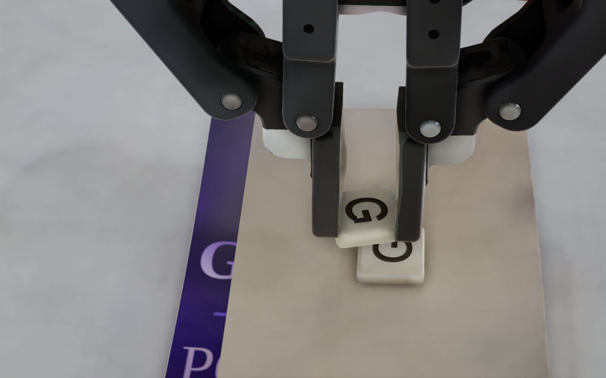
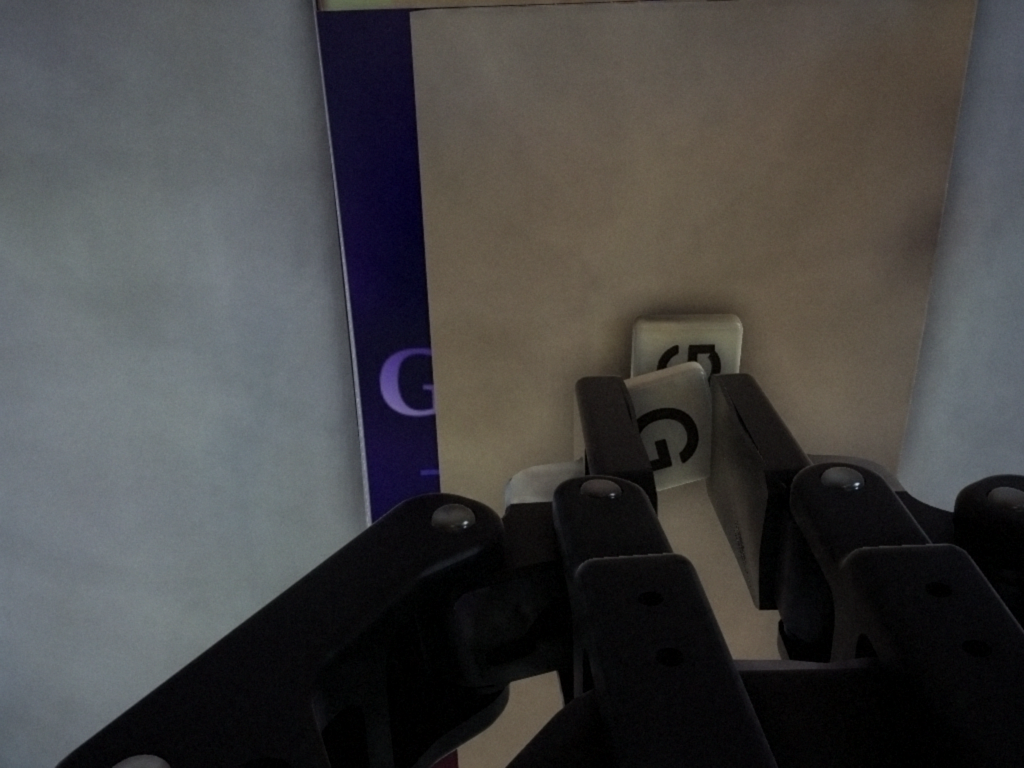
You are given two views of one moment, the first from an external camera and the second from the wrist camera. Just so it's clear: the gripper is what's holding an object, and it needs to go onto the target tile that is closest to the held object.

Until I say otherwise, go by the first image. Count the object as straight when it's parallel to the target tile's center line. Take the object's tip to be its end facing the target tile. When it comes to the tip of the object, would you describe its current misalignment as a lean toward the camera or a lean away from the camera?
Toward
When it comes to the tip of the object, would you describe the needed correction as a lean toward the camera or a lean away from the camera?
Away
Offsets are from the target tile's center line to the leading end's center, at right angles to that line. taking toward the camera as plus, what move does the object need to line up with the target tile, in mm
-2.5 mm
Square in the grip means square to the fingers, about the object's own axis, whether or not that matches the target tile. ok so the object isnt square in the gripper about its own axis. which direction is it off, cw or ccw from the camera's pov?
ccw
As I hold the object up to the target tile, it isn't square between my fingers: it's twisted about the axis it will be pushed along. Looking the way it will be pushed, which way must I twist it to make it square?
Clockwise
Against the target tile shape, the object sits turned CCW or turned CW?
CCW
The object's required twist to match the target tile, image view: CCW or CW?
CW
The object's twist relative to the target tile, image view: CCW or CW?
CCW
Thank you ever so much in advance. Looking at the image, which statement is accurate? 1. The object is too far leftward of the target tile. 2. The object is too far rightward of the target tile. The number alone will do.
1
